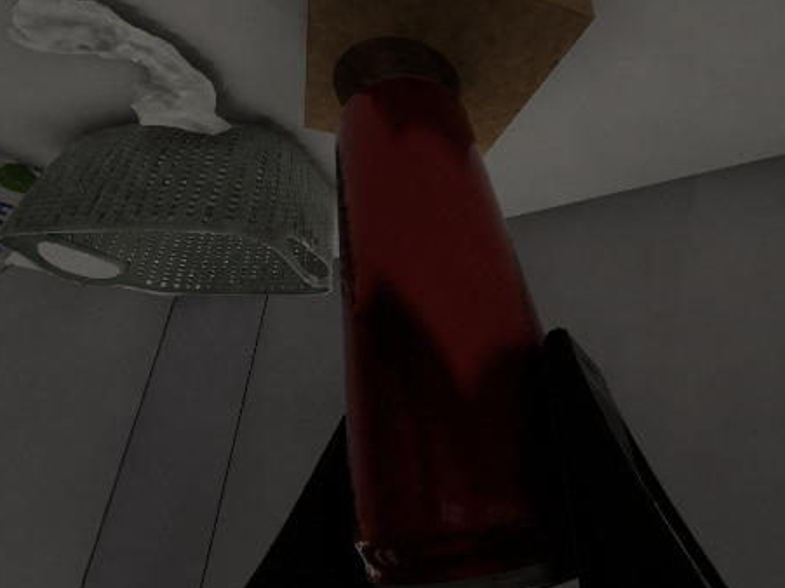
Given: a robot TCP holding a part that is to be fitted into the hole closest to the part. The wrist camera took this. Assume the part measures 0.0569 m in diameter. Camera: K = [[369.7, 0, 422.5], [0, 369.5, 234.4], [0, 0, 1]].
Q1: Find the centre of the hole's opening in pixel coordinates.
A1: (397, 92)

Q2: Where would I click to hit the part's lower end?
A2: (400, 124)

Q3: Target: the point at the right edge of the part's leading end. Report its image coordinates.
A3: (455, 125)

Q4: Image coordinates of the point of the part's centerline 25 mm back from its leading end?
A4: (408, 165)

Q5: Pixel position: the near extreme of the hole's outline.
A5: (402, 37)

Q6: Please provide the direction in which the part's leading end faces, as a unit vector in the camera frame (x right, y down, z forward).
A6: [-0.16, -0.82, 0.55]

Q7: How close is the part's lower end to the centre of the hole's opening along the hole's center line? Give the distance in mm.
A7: 17.7 mm

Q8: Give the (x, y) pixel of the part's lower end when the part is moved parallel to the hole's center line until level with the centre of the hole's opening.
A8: (403, 93)

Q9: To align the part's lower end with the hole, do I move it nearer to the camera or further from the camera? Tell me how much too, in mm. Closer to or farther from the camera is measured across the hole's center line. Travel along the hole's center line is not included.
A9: 0.1 mm nearer

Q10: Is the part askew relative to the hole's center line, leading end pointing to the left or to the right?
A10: left

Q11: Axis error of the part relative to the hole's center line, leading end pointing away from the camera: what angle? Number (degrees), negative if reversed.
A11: 12.2

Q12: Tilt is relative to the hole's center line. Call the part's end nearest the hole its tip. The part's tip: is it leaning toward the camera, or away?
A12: away

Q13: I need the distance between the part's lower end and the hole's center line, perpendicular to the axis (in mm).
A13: 3.0
